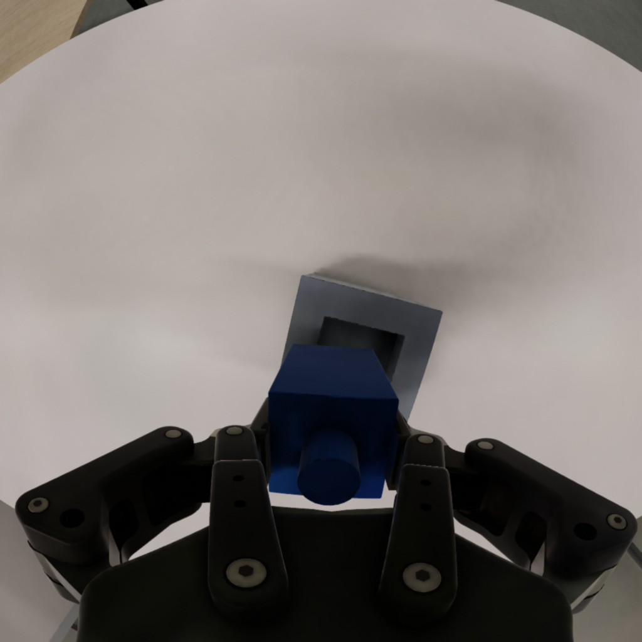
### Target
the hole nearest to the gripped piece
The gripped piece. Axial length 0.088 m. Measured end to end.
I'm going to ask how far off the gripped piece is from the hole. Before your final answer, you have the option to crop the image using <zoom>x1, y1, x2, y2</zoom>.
<zoom>200, 240, 500, 540</zoom>
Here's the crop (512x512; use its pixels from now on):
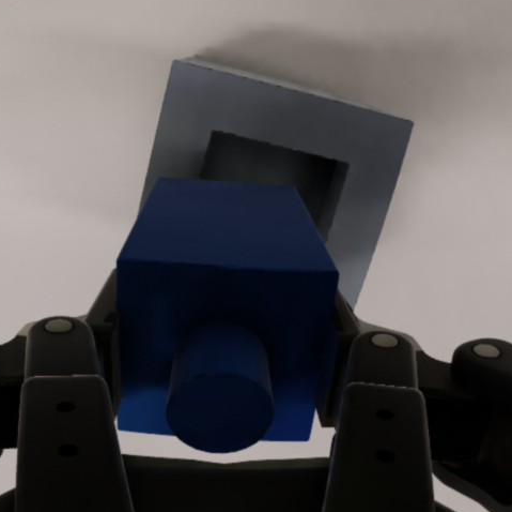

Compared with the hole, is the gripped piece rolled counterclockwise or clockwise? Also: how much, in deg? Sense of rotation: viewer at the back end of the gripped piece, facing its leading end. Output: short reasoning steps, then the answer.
Across its leading end, its midline runs from (154, 241) to (288, 250)
Matched to the hole, that would run from (155, 230) to (286, 261)
So it's rolled about 10° counterclockwise
Answer: 10° counterclockwise

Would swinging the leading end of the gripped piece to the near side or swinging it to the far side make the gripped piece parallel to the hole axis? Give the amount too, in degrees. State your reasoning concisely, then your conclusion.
If it were straight, the gripped piece would be seen about 21° from end-on
It's seen about 21° from end-on
Its back end leans 21 - 21 = 0°
Answer: 0°

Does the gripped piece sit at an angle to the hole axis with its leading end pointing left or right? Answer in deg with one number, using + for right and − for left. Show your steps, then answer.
Leading end at (221, 246)
50 mm back along its center line: (221, 318)
If it were straight, that would be at (221, 318)
The difference has a component of 0.3 px left
At about 4.12 px/mm, that's 0.3 / 4.12 = 0.1 mm
Its back end leans asin(0.1 / 50) = 0° that way
Answer: 0

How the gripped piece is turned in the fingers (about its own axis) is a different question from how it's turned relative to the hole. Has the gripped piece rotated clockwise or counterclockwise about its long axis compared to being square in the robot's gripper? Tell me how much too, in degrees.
1° clockwise

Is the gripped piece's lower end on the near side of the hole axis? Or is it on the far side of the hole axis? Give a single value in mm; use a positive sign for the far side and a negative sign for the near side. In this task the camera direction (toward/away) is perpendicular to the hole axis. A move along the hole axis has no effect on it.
3.0

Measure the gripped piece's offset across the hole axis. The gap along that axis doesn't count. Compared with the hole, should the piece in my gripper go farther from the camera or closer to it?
It should go closer to the camera.

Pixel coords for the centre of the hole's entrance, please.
(263, 214)

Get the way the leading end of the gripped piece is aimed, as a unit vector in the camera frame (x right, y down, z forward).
[0.03, -0.16, 0.99]

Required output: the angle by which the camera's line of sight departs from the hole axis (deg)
18

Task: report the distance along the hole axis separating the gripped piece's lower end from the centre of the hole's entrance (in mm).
20.0

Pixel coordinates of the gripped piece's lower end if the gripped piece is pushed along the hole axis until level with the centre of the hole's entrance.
(221, 227)

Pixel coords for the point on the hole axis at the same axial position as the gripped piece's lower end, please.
(268, 232)
